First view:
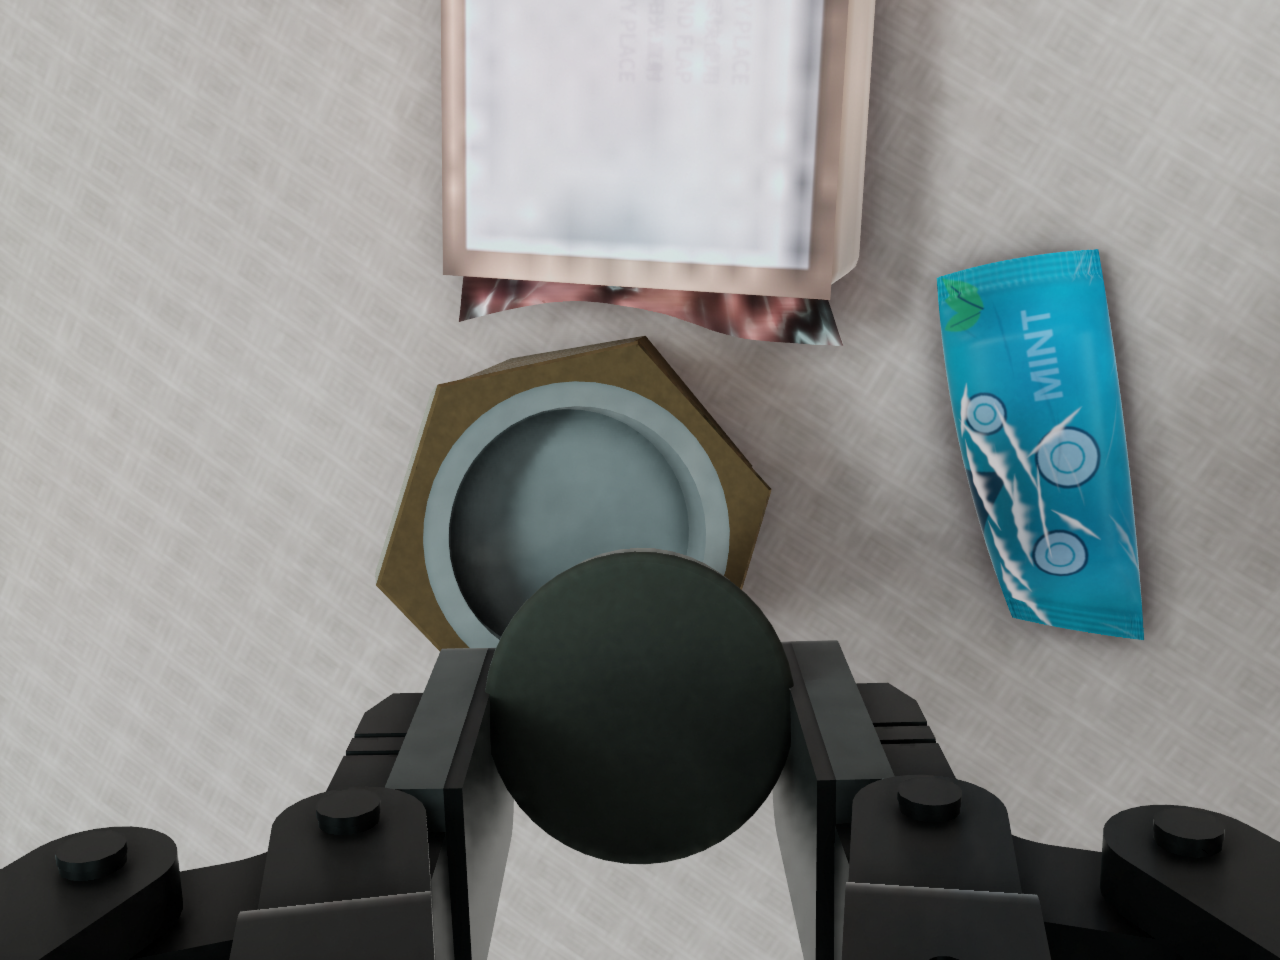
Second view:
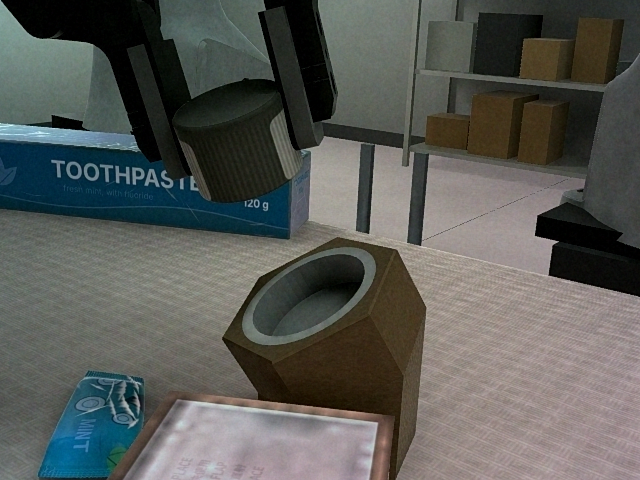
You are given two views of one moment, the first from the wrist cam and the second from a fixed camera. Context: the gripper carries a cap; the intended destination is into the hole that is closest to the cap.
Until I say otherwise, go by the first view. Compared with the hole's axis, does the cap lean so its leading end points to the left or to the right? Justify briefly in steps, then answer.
Leading end at [641, 682]
20 mm back along its center line: [639, 704]
If it were straight, that would be at [679, 712]
The difference has a component of 38.6 px to the left
At about 9.82 px/mm, that's 38.6 / 9.82 = 3.9 mm
Its tail end leans asin(3.9 / 20) = 11° that way, so its leading end points to the right
Answer: Right
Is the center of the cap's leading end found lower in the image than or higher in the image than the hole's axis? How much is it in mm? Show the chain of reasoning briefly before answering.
Leading end at [641, 682], hole at [579, 536]
Gap along the axis ≈ 33.6 mm
Pushed straight in, it lands at [595, 645]
Its miss has a component of 109.1 px toward the bottom of the picture
Scale that way ≈ 7.3 px/mm
Offset = 109.1 / 7.3 = 14.9 mm
Answer: 14.9 mm lower
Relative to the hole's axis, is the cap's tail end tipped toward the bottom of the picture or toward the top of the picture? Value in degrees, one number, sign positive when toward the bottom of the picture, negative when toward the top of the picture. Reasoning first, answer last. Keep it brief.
Leading end at [641, 682]
20 mm back along its center line: [639, 704]
If it were straight, that would be at [679, 712]
The difference has a component of 8.5 px toward the top of the picture
At about 10.0 px/mm, that's 8.5 / 10.0 = 0.8 mm
Its tail end leans asin(0.8 / 20) = 2° that way, so its leading end points toward the bottom of the picture
Answer: -2
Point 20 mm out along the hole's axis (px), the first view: [603, 544]
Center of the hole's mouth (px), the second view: [307, 293]
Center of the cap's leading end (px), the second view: [251, 175]
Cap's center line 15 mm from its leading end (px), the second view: [234, 128]
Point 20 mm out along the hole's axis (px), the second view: [274, 237]
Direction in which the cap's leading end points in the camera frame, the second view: [0.26, 0.82, 0.51]
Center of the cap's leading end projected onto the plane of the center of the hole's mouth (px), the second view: [305, 267]
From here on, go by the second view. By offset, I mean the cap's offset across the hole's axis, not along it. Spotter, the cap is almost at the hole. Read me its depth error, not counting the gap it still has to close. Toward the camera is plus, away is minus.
-14.8 mm
